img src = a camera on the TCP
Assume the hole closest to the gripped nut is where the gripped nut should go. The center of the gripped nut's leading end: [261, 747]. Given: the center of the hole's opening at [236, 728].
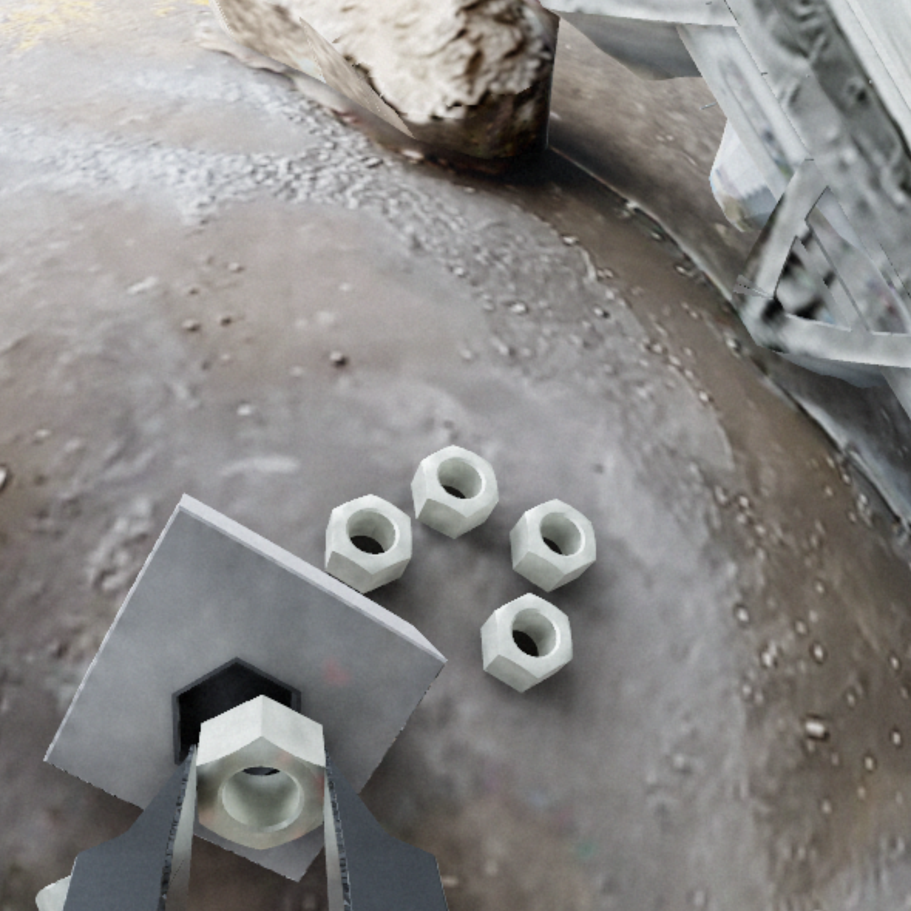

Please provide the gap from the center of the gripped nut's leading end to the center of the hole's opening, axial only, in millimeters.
4 mm
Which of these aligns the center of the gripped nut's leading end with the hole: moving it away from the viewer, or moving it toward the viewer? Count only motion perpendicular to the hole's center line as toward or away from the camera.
toward
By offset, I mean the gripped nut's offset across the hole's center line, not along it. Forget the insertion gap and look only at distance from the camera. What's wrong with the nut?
Too far from the camera.
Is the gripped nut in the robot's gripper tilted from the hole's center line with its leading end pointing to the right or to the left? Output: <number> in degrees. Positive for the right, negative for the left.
5
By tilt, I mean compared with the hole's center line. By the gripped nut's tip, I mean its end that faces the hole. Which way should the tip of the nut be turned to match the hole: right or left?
Left
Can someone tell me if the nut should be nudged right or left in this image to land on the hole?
It should be nudged left.
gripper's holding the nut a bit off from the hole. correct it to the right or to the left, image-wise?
to the left
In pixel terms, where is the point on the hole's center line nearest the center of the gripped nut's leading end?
[237, 736]
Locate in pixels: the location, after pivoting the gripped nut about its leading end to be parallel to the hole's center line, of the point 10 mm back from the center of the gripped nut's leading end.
[265, 772]
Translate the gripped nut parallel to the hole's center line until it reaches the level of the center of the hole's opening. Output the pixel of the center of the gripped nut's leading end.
[260, 738]
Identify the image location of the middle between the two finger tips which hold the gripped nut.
[259, 755]
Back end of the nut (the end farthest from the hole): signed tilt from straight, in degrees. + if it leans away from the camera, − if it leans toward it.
12°
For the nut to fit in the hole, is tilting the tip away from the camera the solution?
Yes
